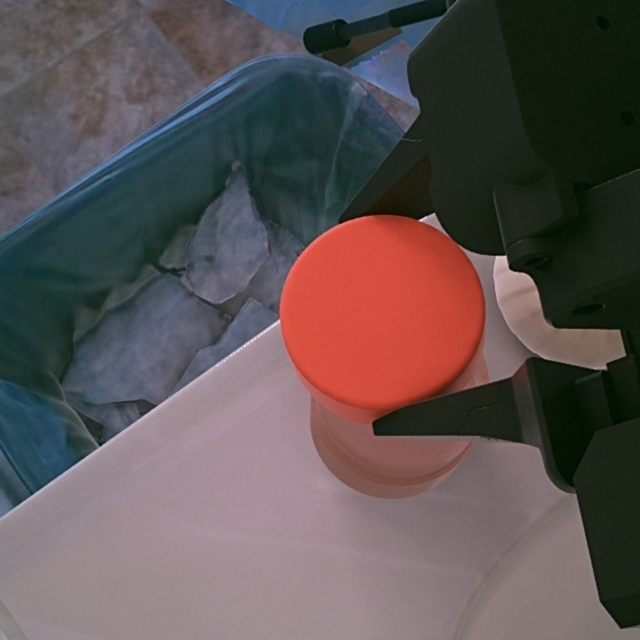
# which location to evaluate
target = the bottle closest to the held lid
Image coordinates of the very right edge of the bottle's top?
(490, 384)
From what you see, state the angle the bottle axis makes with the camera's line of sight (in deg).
13
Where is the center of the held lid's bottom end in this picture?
(385, 328)
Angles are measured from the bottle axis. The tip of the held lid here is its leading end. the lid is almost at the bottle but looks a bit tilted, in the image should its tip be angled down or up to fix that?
its tip should be angled up.
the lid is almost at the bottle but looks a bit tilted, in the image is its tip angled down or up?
its tip is angled down.
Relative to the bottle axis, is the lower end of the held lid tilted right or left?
right
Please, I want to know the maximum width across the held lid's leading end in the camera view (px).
200
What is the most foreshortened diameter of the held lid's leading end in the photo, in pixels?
188
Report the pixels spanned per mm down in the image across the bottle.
3.5
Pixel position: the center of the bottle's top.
(404, 383)
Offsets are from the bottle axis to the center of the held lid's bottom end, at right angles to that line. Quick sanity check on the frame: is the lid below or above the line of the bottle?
Above
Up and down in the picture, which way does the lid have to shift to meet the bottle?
Down
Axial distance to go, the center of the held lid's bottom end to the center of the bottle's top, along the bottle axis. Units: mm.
Can't tell exactly from nearly end-on: roughly 0 to 34 mm. A side view would help.
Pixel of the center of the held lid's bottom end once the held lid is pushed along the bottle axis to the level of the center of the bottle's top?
(383, 334)
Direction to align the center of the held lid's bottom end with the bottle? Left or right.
right
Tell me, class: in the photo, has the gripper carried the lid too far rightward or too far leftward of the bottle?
It has carried it too far leftward.
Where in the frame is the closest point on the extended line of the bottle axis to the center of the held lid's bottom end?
(406, 378)
